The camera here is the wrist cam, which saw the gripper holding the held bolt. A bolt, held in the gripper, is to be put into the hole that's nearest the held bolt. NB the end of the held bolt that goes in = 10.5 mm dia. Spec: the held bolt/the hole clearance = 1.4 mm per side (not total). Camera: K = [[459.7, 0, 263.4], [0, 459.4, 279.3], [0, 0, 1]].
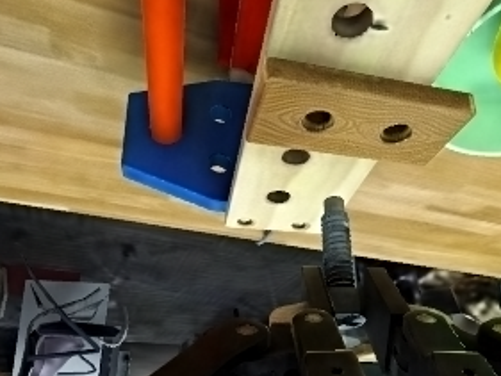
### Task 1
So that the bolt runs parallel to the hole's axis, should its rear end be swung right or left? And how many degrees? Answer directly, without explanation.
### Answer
right, 0.3 deg
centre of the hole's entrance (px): (317, 122)
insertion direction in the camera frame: [-0.02, -0.94, 0.34]

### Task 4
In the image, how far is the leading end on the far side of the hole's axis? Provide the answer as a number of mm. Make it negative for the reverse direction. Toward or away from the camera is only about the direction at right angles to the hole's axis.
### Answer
8.4

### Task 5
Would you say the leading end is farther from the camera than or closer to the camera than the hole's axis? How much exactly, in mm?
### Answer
farther, 8.4 mm
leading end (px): (333, 201)
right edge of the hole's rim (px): (333, 120)

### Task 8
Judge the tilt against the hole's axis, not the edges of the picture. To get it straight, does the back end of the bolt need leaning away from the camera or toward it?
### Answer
Away from the camera

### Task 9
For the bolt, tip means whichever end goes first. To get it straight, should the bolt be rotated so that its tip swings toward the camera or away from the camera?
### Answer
Toward the camera
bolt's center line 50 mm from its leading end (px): (341, 316)
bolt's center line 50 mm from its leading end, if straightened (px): (342, 319)
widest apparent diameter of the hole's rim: 32 px
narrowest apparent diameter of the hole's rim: 21 px
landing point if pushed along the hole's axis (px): (328, 133)
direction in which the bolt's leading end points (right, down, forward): [0.00, -0.91, 0.42]
